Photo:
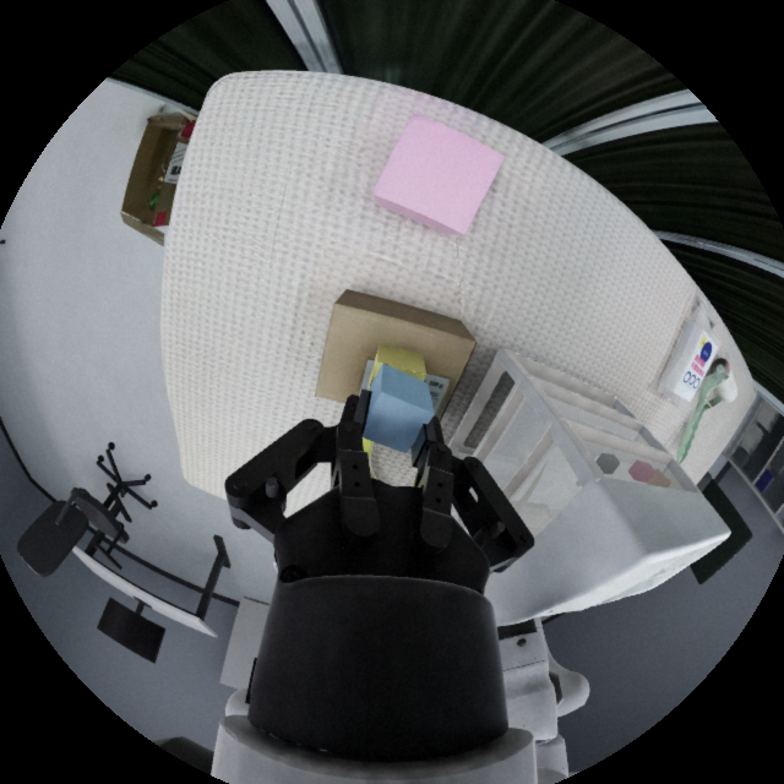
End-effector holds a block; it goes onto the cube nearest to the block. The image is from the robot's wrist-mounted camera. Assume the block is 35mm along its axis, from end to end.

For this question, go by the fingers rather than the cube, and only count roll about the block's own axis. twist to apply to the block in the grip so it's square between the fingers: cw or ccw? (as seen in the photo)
ccw

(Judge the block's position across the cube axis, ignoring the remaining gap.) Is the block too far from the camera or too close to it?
Too close to the camera, by 2.2 mm.

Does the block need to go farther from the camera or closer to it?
Farther from the camera, by 2.2 mm.

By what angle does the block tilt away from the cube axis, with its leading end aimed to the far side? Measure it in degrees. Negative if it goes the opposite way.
-1.4

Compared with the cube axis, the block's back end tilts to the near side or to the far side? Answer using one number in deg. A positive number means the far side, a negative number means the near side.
1.4

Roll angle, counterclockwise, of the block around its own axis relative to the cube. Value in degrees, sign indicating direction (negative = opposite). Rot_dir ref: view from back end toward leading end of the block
-10.3

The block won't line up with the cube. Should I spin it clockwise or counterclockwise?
Spin it 10.3° counterclockwise.

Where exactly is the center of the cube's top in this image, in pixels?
[394, 389]

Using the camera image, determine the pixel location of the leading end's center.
[394, 393]

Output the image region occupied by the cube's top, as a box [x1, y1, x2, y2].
[364, 361, 426, 415]

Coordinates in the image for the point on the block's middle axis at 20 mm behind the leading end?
[394, 410]

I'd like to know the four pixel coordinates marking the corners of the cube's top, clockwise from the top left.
[376, 361], [426, 374], [410, 415], [364, 403]

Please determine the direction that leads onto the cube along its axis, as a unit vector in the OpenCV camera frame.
[0.00, -0.50, 0.86]

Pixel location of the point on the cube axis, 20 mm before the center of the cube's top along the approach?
[394, 405]

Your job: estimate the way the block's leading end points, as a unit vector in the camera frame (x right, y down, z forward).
[0.00, -0.52, 0.85]

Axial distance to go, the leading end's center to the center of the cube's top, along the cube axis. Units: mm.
8.5 mm

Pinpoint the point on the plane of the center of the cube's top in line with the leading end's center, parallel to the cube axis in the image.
[394, 386]

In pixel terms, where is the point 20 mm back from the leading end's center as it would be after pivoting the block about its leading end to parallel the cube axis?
[394, 409]

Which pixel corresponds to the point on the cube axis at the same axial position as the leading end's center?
[394, 395]
